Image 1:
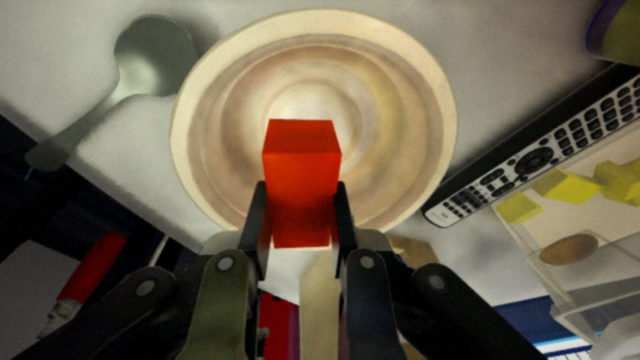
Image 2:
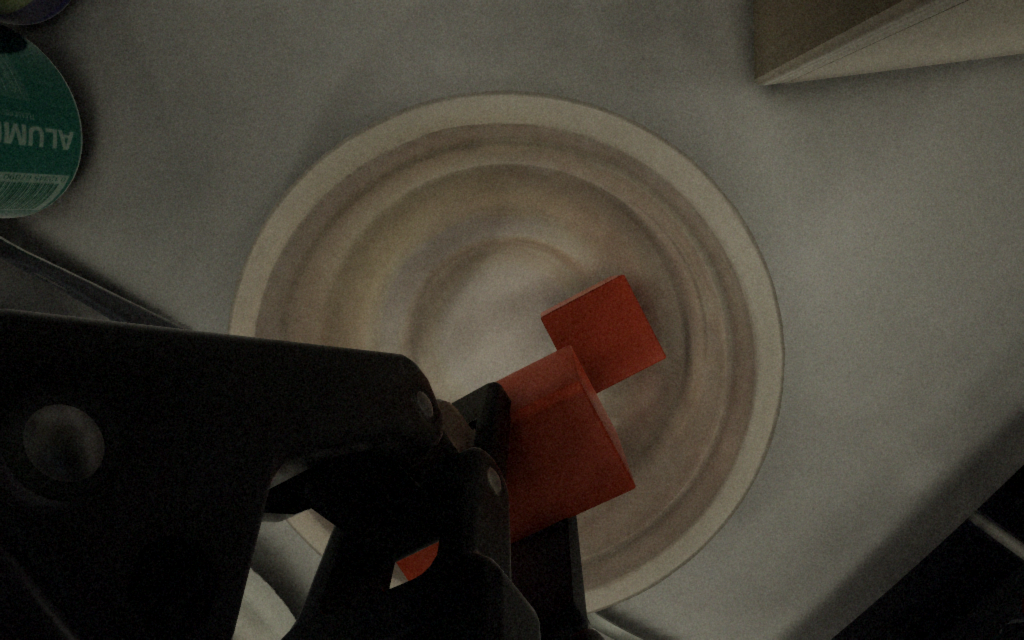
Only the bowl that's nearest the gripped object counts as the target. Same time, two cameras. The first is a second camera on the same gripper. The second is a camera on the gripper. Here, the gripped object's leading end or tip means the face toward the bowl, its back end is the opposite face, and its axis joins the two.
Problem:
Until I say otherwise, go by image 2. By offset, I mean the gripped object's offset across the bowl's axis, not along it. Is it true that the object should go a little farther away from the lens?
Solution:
No
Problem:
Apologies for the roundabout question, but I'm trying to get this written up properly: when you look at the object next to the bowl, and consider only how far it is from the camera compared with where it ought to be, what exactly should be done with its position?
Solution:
Move it closer to the camera
